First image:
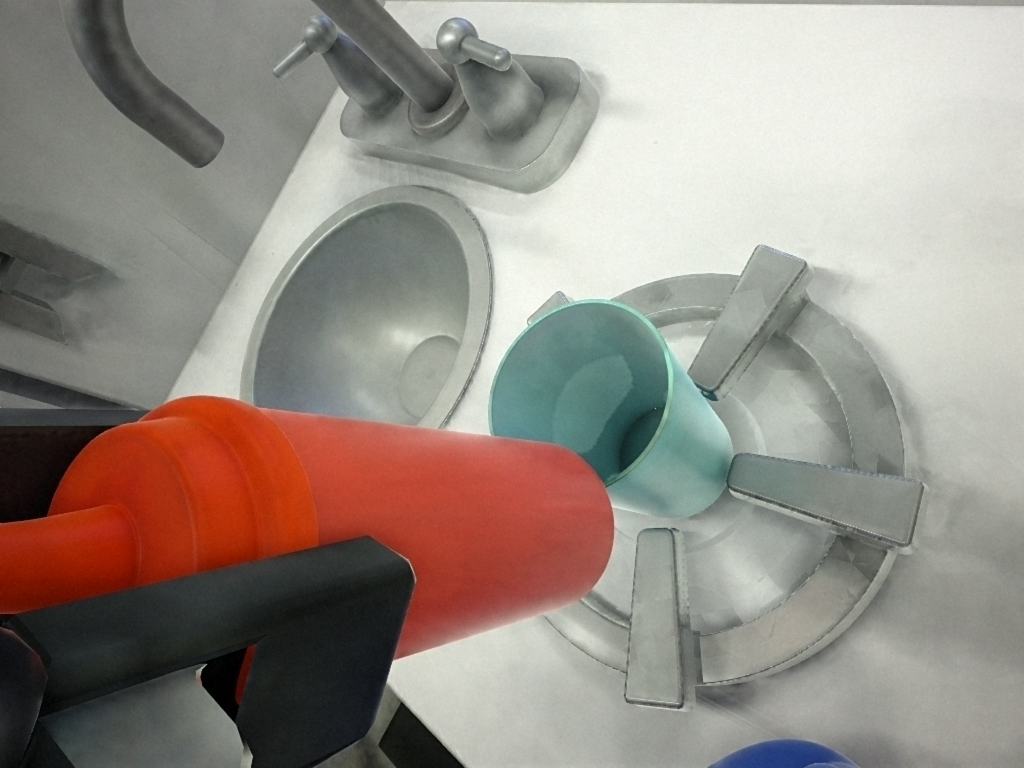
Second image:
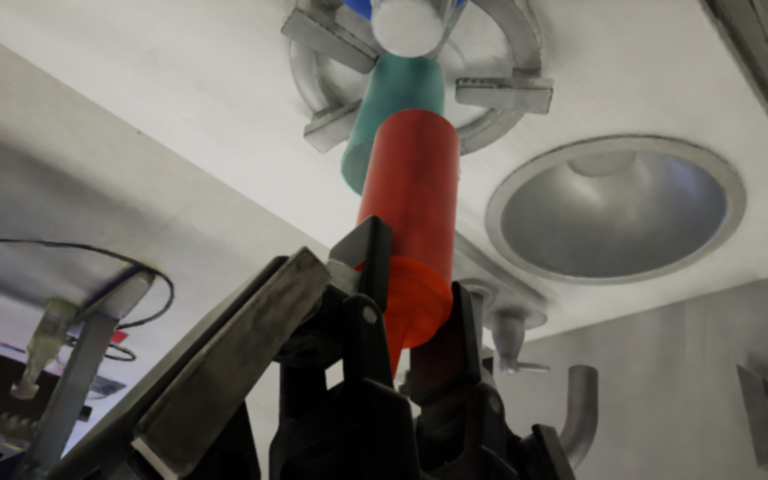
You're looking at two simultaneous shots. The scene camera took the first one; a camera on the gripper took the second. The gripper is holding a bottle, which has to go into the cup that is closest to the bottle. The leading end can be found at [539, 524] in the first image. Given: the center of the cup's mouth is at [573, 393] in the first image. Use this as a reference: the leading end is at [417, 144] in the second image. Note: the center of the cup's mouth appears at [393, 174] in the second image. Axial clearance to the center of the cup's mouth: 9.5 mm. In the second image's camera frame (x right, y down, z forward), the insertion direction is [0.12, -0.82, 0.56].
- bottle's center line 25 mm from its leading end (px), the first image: [476, 529]
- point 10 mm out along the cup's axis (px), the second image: [390, 191]
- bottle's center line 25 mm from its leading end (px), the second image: [411, 182]
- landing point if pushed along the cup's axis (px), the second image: [419, 128]
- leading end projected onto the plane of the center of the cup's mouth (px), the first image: [560, 531]

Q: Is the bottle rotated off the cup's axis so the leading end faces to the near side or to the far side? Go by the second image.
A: far side

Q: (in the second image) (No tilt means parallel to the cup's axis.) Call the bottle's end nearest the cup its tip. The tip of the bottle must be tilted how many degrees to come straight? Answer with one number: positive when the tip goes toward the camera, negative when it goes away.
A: +12°

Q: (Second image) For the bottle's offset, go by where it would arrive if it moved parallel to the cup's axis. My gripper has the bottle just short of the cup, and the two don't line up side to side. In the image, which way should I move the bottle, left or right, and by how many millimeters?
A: Left, 8.5 mm

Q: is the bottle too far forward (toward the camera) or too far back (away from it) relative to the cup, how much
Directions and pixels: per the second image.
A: too far forward, 31.3 mm

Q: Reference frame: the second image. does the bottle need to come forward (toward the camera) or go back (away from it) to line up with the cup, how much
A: back, 31.3 mm
